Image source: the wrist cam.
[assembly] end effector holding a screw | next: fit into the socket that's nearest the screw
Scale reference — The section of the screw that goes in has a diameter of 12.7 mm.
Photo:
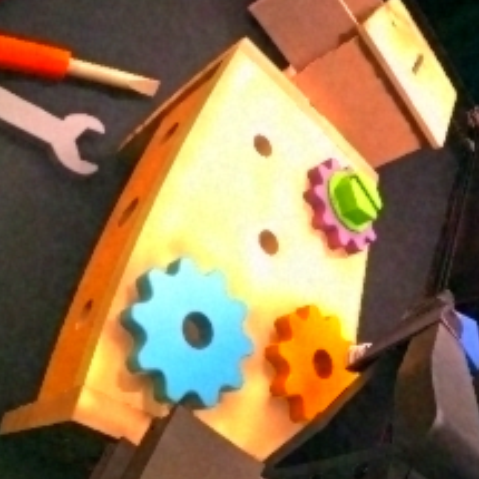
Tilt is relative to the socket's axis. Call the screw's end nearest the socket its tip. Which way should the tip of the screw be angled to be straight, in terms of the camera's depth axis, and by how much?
Toward the camera, 17°
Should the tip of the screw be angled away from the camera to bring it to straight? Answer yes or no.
no
